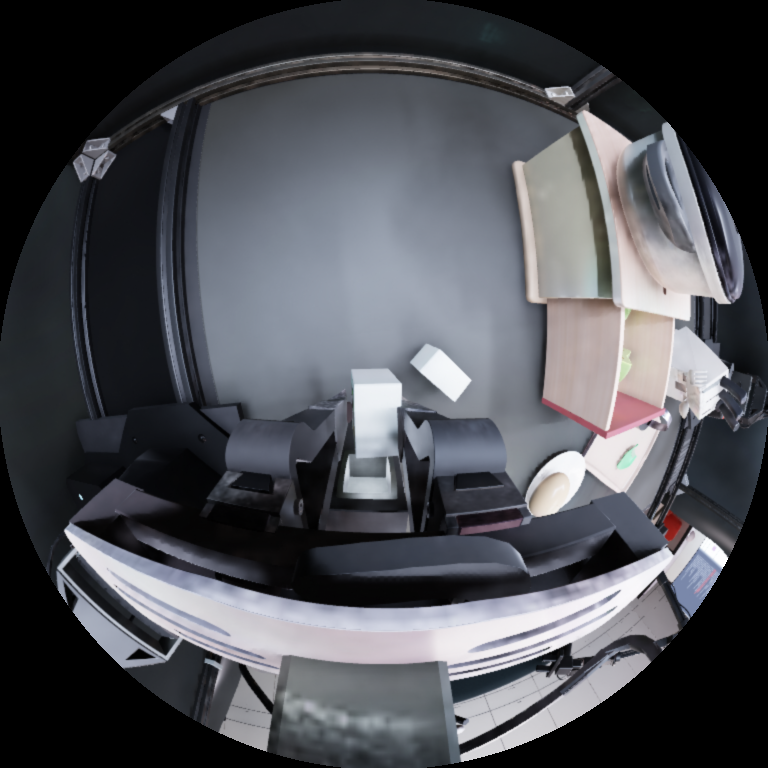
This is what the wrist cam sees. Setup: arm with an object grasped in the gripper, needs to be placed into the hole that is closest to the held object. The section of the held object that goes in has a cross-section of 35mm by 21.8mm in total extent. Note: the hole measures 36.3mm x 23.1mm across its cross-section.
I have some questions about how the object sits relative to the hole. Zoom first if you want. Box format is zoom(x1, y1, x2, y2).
zoom(300, 340, 480, 520)
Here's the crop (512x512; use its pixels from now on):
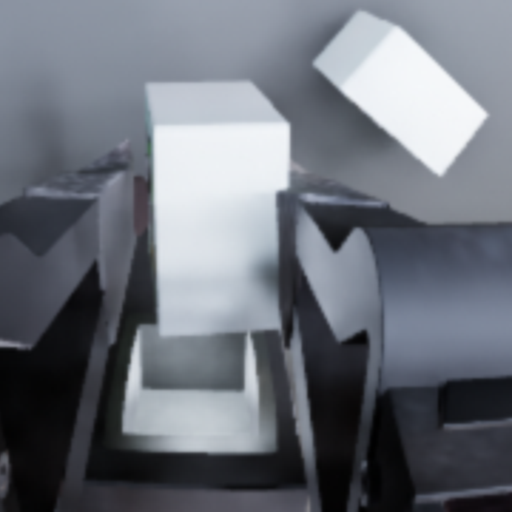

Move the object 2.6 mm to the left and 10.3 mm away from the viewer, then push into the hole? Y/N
No. That move goes the wrong way. Roll the object 7° clockwise, as seen from its back end. Shift the object 2.6 mm to the left and 10.3 mm toward the viewer. Then guide it straight in.

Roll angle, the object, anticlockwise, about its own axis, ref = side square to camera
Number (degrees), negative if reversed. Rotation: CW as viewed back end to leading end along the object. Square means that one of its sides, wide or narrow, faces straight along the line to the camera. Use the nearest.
7
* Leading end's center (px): x=209, y=290
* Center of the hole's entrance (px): x=192, y=374
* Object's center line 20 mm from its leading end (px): x=208, y=189
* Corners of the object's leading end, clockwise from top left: x=149, y=254, x=248, y=250, x=282, y=332, x=159, y=340
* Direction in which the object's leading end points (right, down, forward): [-0.01, 0.97, 0.25]
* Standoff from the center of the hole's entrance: 12.3 mm
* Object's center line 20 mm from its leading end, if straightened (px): x=212, y=189
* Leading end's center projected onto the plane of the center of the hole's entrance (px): x=207, y=346
